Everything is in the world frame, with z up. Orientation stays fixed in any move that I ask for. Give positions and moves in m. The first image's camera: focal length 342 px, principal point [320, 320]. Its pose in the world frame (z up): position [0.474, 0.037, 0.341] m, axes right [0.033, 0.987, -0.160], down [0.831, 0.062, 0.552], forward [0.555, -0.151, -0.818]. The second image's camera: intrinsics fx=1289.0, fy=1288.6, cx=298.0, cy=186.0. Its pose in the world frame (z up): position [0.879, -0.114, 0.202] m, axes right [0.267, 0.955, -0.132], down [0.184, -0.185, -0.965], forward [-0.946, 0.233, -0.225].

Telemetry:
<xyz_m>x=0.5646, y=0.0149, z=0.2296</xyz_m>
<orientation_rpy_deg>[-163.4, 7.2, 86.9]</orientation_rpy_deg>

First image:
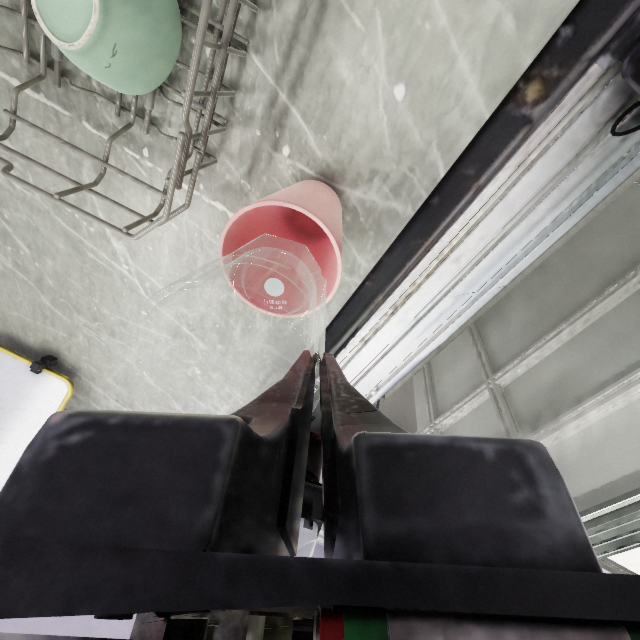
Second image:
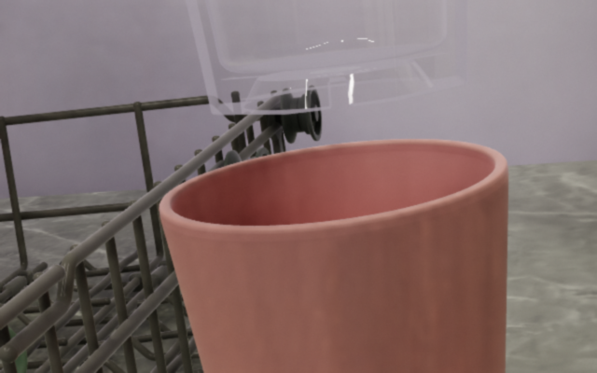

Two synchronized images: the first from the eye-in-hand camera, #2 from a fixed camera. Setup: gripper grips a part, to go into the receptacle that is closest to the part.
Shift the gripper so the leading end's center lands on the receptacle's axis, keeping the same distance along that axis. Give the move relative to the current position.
x=-0.0028, y=-0.0037, z=0.0000
